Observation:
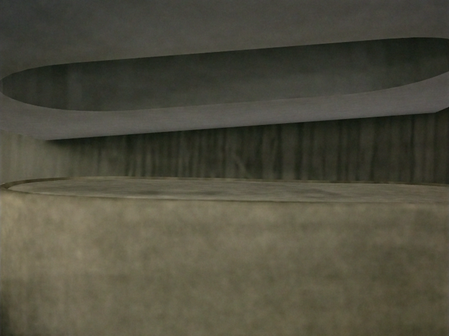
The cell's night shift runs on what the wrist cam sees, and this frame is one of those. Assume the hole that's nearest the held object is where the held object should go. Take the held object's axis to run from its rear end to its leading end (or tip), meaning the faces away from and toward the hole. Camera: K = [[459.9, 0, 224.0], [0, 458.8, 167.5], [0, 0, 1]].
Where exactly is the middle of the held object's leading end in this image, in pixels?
(251, 184)
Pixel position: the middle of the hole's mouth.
(232, 82)
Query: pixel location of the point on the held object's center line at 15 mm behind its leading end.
(250, 285)
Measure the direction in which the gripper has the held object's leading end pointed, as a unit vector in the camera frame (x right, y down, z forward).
[0.01, -1.00, -0.05]
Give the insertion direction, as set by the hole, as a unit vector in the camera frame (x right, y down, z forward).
[-0.07, -1.00, 0.06]
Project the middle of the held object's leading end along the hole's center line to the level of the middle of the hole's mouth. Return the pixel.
(243, 69)
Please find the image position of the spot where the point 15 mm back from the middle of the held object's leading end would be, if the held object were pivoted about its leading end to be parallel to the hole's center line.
(258, 288)
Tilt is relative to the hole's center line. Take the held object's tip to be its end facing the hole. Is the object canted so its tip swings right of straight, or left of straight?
Right
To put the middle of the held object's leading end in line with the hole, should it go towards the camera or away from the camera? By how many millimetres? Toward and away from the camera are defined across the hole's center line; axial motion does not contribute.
7.4 mm away
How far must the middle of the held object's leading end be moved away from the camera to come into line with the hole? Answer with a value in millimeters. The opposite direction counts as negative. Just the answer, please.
7.4
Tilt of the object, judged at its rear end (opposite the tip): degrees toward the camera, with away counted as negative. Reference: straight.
-6°
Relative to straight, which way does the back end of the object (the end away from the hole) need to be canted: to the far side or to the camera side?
Camera side
